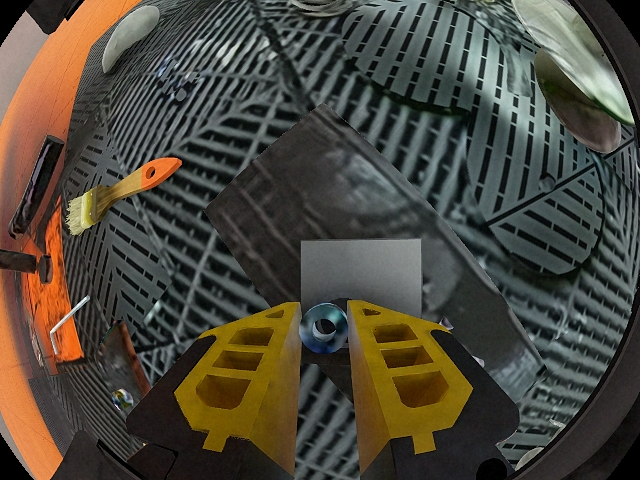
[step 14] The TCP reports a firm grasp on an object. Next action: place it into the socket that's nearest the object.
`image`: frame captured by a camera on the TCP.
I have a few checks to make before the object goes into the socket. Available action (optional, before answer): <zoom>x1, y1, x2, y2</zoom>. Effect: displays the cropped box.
<zoom>220, 240, 370, 390</zoom>
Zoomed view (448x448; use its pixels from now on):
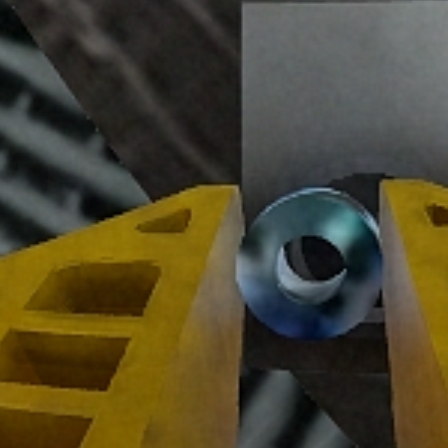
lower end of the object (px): (317, 250)
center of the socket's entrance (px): (368, 249)
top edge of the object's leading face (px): (317, 186)
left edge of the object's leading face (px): (252, 248)
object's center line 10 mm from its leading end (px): (311, 265)
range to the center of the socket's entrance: 11.5 cm
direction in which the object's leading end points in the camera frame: [0.09, 0.14, 0.99]
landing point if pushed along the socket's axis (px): (325, 237)
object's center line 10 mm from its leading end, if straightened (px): (304, 268)

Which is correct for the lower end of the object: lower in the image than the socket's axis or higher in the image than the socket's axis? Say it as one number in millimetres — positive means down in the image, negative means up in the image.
-1.7

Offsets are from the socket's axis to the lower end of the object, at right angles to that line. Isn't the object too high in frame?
Yes

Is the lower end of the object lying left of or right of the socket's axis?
left

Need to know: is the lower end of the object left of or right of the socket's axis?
left
